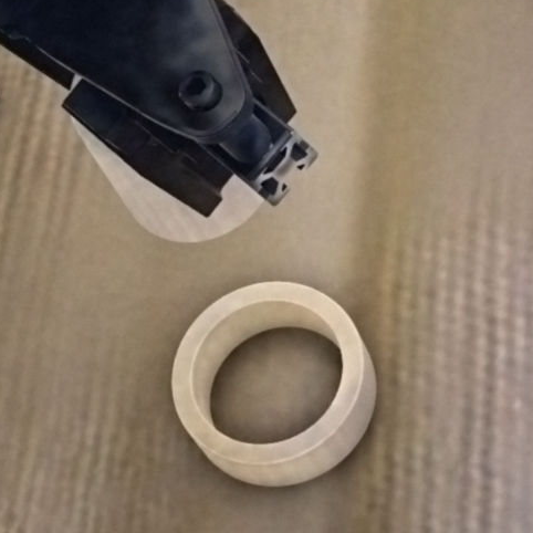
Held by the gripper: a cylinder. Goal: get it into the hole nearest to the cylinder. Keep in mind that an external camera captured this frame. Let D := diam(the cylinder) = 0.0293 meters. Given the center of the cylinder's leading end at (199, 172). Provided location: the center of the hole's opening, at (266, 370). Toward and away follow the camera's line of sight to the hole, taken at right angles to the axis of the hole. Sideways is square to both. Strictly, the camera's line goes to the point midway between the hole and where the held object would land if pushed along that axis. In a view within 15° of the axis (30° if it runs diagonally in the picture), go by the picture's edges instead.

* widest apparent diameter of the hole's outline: 156 px
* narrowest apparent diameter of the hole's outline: 138 px
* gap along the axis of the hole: 60.9 mm
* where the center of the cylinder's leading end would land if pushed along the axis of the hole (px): (275, 305)
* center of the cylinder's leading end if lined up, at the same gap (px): (187, 245)
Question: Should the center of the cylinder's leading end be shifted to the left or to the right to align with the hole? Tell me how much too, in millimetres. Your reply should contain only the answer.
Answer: left, 8.7 mm
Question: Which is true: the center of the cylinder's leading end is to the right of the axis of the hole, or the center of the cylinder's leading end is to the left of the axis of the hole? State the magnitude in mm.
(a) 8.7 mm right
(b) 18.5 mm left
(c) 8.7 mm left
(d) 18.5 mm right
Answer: a
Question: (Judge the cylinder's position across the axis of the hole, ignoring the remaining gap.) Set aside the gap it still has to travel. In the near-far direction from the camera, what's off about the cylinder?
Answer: It's too far from the camera.
